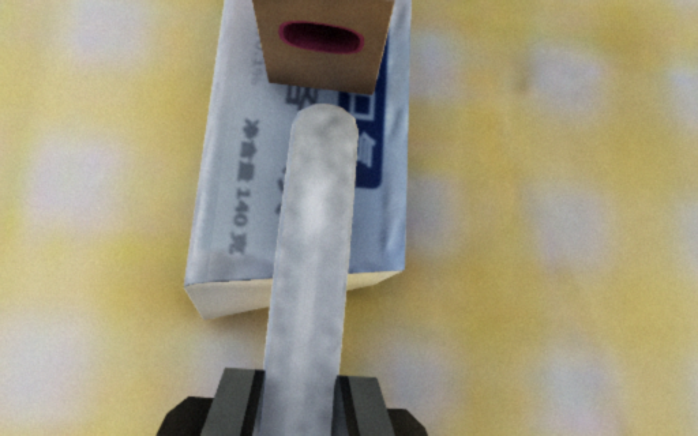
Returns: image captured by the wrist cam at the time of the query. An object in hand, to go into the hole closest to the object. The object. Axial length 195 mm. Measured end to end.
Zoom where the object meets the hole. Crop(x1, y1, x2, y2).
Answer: crop(130, 0, 520, 390)
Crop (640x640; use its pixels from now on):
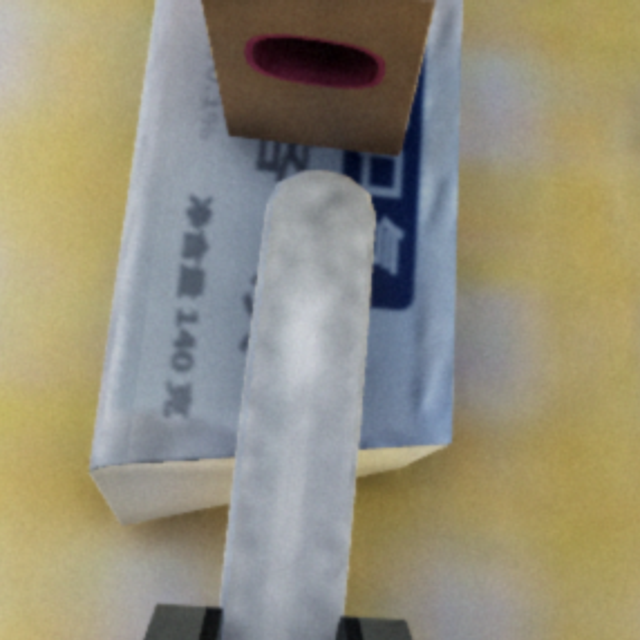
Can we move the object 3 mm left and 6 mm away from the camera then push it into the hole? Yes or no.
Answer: No. That move goes the wrong way. Tilt the object's back end 3 degrees away from the camera, pivoting on its leading end. Move the object 3 mm left and 6 mm toward the camera. Then push it straight in.
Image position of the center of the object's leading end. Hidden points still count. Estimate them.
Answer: [326, 173]
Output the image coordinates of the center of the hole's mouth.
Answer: [315, 62]
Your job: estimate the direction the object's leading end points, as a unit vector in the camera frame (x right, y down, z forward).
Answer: [0.10, -0.96, 0.28]
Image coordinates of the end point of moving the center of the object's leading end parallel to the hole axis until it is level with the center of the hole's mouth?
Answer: [336, 92]
